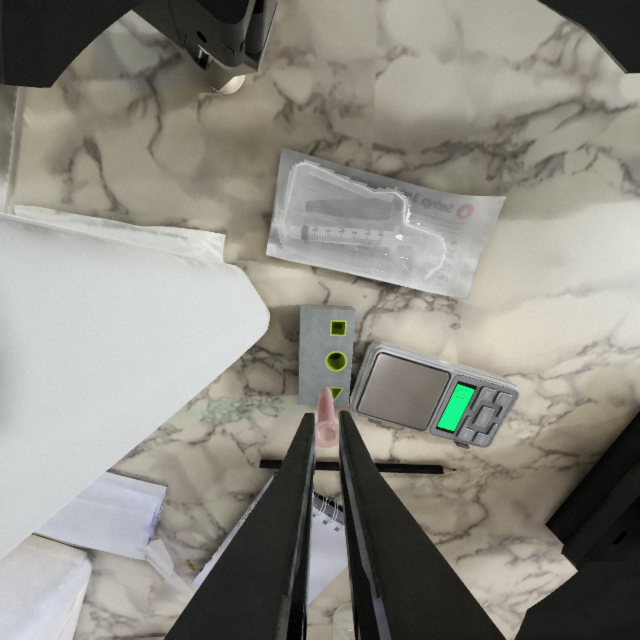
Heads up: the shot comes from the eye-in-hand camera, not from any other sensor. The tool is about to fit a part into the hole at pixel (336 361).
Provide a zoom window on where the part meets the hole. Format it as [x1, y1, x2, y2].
[260, 330, 380, 450]
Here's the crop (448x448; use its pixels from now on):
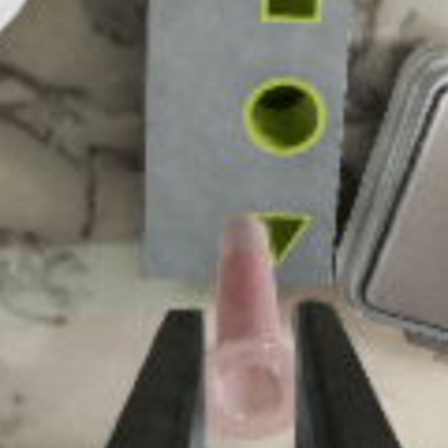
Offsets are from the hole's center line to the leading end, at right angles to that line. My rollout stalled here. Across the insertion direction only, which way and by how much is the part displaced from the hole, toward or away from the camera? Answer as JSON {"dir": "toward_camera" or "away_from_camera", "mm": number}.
{"dir": "away_from_camera", "mm": 13.6}
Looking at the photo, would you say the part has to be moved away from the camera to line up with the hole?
No
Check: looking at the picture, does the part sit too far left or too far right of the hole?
Too far left
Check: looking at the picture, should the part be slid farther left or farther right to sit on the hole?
Farther right
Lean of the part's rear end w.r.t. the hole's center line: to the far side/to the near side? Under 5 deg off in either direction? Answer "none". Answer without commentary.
none
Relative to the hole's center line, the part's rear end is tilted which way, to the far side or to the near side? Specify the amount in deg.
far side, 4 deg
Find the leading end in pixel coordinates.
[243, 233]
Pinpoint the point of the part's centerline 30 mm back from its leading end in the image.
[249, 377]
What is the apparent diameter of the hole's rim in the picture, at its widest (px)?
68 px
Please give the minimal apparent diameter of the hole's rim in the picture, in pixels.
63 px
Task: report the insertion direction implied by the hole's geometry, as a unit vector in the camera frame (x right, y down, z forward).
[0.01, -0.19, 0.98]
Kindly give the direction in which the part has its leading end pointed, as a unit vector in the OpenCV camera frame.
[0.00, -0.25, 0.97]
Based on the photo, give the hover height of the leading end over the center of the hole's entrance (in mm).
15.2 mm
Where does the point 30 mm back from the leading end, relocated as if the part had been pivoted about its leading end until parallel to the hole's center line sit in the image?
[248, 363]
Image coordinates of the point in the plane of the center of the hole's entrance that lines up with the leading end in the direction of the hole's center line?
[242, 188]
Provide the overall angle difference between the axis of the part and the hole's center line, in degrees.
4 deg
